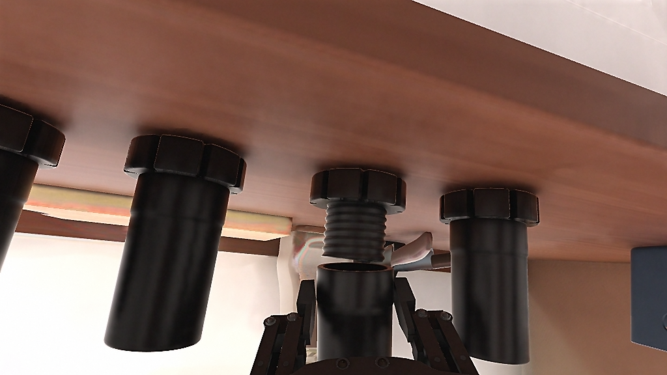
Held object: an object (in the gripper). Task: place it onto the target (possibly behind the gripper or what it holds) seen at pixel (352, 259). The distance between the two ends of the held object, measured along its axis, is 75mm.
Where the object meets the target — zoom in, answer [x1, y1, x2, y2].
[290, 235, 430, 375]
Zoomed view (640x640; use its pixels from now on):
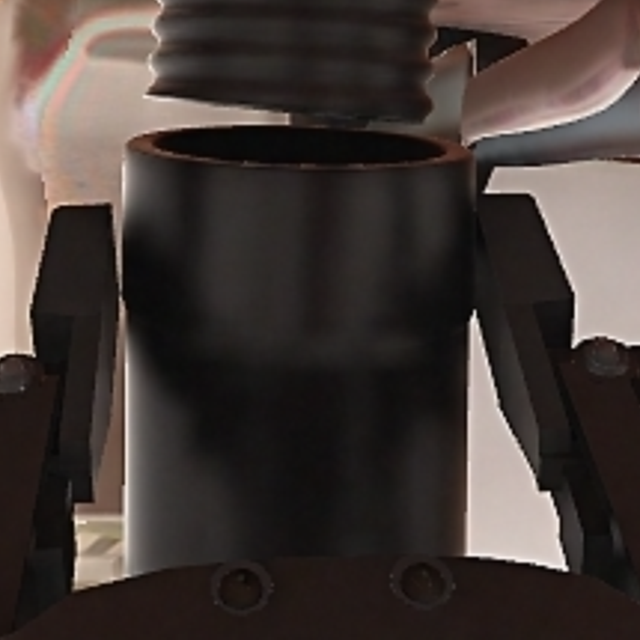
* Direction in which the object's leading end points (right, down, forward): [0.02, -0.99, 0.12]

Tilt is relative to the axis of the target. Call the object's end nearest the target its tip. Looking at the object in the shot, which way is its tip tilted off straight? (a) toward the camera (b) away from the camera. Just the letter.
a

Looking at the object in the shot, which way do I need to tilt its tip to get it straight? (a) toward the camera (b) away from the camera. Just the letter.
b
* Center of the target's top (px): (284, 111)
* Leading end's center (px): (298, 144)
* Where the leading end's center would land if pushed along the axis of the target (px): (300, 113)
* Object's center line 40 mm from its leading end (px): (294, 482)

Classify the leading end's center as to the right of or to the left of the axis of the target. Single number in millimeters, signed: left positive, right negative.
-2

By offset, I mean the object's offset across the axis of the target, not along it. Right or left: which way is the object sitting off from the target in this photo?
right

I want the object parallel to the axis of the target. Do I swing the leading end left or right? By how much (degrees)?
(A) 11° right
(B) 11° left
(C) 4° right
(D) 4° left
C

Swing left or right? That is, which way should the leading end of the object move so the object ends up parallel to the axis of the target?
Right
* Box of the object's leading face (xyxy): [125, 124, 473, 169]
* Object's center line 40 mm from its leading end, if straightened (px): (272, 492)
